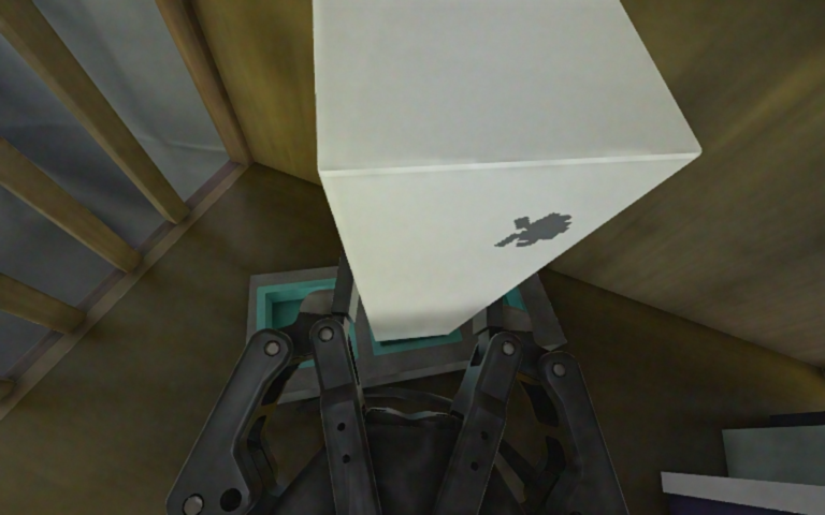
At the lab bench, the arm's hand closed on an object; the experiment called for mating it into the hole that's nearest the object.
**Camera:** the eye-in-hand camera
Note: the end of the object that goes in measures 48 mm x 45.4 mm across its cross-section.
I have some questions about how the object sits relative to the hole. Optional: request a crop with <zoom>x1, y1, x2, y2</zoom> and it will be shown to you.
<zoom>180, 10, 650, 480</zoom>
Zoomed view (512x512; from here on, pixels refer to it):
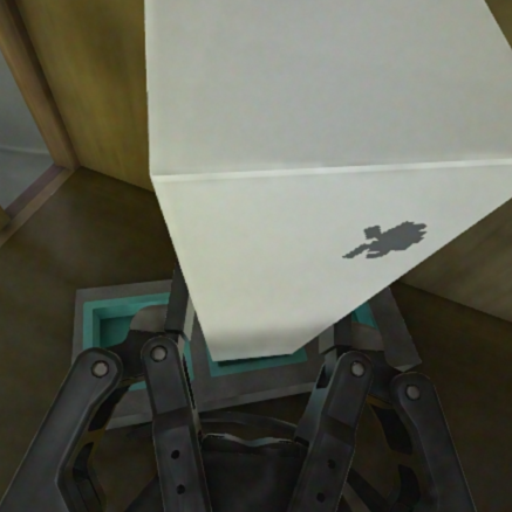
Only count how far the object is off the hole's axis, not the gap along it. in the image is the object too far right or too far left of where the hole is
too far left
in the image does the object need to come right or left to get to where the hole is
right
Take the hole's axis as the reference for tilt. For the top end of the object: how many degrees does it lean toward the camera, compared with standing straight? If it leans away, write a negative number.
+10°
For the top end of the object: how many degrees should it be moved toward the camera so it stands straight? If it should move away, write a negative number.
-10°
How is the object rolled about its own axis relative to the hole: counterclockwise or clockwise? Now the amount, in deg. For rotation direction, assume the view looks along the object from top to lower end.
Clockwise, 4 degrees
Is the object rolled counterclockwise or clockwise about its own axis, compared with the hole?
Clockwise
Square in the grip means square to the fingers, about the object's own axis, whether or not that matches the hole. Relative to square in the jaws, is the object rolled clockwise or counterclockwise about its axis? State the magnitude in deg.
Counterclockwise, 10 degrees
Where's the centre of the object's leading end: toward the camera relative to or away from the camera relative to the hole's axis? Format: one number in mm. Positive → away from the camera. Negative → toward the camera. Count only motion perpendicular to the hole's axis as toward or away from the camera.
0.2
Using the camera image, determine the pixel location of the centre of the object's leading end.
(248, 319)
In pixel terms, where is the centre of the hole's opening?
(250, 323)
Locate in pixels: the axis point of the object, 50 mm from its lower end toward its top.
(254, 295)
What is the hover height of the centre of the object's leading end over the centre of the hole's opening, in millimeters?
5.2 mm
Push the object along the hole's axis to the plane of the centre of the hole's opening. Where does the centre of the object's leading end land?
(247, 322)
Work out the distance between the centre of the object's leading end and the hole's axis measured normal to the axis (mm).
2.2 mm
